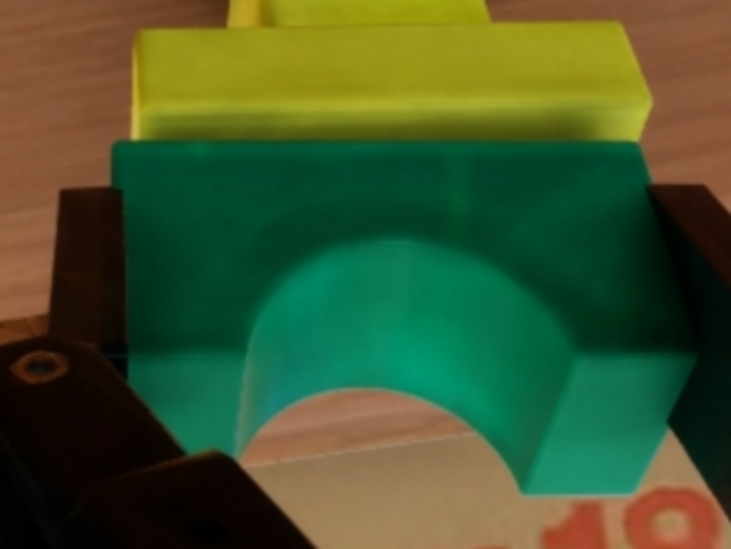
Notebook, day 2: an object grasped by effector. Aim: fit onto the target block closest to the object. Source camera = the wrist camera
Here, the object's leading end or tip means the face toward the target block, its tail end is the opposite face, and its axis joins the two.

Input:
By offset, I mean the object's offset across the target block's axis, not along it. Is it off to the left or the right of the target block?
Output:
left

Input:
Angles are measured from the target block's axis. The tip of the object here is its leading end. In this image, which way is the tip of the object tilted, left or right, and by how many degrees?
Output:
Right, 2 degrees

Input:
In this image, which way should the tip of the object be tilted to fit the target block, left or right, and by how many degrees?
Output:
Left, 2 degrees

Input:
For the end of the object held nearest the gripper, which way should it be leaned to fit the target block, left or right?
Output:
right
